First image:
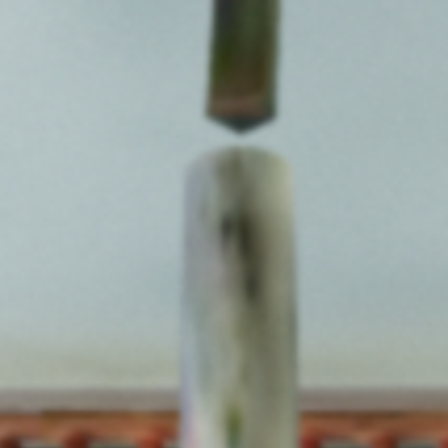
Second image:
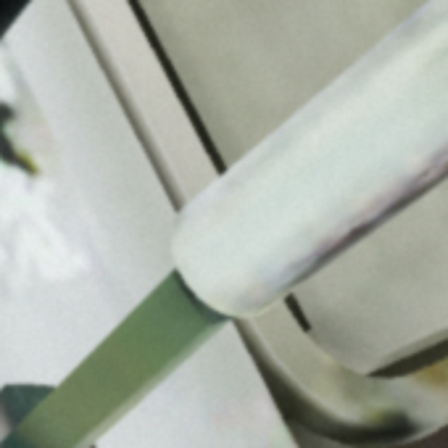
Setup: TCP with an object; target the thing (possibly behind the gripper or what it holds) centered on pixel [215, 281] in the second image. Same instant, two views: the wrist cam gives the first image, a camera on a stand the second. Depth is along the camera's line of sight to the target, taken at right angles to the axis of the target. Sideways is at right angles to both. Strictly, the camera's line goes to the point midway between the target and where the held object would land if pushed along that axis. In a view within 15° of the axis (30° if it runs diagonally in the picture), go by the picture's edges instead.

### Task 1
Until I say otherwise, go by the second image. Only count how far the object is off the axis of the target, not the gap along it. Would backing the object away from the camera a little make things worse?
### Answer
No
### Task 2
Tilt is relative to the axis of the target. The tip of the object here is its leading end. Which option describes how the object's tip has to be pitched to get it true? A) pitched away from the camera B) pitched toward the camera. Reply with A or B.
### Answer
A
